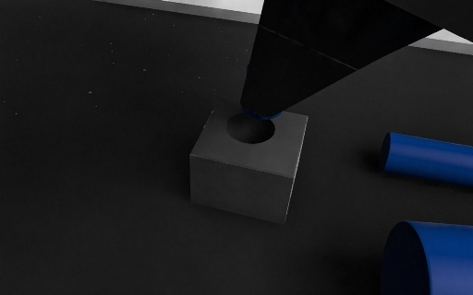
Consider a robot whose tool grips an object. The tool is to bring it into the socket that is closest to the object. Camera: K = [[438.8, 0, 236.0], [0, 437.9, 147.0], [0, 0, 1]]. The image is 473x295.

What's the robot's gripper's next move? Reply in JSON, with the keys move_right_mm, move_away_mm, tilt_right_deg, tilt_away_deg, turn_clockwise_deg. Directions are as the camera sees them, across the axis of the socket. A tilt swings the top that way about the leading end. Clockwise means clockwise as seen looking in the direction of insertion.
{"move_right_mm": -3.2, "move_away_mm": -7.0, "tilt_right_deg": -1, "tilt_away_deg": 0, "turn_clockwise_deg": 0}
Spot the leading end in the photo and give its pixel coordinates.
(262, 107)
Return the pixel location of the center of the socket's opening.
(250, 127)
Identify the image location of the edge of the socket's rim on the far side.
(252, 112)
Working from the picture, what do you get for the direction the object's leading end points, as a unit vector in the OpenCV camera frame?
[-0.07, 0.75, 0.66]
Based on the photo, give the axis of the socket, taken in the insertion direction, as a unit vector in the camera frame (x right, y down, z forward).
[-0.06, 0.74, 0.67]
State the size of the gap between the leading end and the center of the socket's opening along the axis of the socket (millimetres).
3.6 mm
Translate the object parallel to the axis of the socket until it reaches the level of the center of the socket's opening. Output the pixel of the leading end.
(261, 115)
